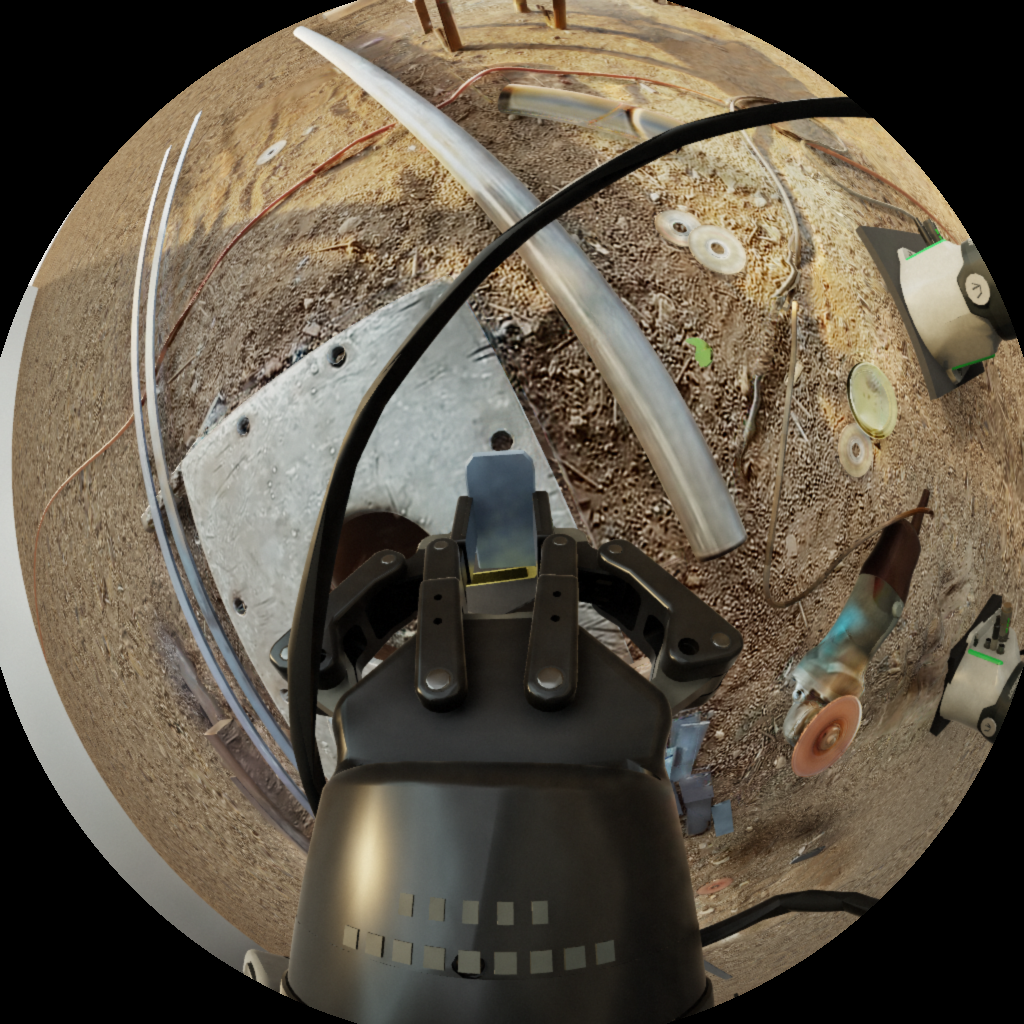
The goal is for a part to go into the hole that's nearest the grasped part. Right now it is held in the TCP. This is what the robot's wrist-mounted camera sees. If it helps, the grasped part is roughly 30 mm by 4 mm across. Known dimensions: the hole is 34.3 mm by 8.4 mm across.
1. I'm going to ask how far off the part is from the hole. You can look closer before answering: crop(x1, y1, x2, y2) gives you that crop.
crop(420, 360, 660, 600)
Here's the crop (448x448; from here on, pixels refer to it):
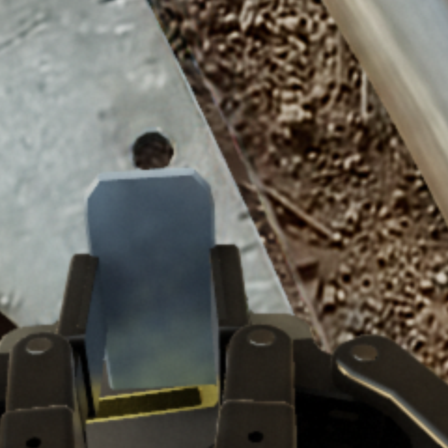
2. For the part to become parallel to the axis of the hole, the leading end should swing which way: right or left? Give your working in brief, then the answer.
Leading end at [164, 382]
50 mm back along its center line: [150, 224]
If it were straight, that would be at [127, 218]
The difference has a component of 20.0 px right
At about 4.25 px/mm, that's 20.0 / 4.25 = 4.7 mm
Its tail end leans asin(4.7 / 50) = 5° that way, so its leading end points left
=> Right
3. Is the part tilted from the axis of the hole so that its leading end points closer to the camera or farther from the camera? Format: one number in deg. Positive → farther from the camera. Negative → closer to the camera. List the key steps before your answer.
If it were straight, the part would be seen about 52° from end-on
It's seen about 47° from end-on
Its tail end leans 52 - 47 = 5° closer to the camera, so its leading end points farther from the camera
=> 5
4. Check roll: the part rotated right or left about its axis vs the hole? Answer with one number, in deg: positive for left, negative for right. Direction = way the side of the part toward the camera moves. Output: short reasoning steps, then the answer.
Across its leading end, its midline runs from [110, 384] to [218, 379]
Matched to the hole, that would run from [110, 384] to [218, 379]
So it's rolled about 0°
=> 0
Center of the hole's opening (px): [142, 403]
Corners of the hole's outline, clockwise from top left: [84, 401], [202, 386], [203, 405], [81, 421]
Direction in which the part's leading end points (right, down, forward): [0.06, 0.82, 0.58]
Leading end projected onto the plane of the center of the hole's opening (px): [167, 397]
